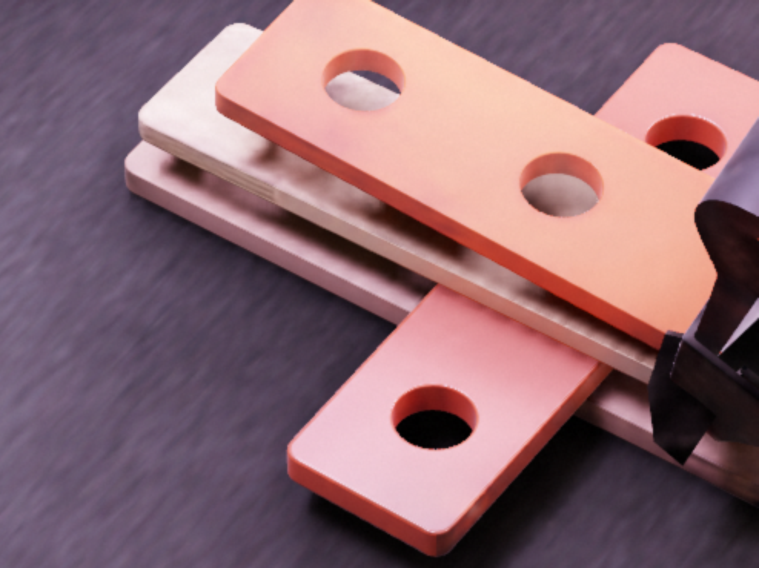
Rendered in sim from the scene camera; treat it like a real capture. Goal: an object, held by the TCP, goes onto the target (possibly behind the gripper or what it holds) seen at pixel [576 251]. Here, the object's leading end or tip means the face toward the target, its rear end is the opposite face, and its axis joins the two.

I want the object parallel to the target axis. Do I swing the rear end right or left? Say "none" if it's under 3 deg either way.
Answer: none
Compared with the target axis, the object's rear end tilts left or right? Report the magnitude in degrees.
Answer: 2 deg right
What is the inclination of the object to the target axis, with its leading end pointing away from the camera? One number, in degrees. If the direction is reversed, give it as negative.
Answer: 5
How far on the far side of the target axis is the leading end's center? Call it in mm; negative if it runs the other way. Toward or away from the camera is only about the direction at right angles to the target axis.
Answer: 2
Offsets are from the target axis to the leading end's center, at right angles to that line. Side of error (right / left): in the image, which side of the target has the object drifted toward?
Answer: Left
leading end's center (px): (558, 207)
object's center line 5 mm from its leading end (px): (561, 186)
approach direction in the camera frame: [0.01, 0.67, 0.74]
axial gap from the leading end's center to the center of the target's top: 7 mm
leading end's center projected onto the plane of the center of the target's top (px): (556, 241)
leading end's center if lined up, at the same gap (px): (578, 218)
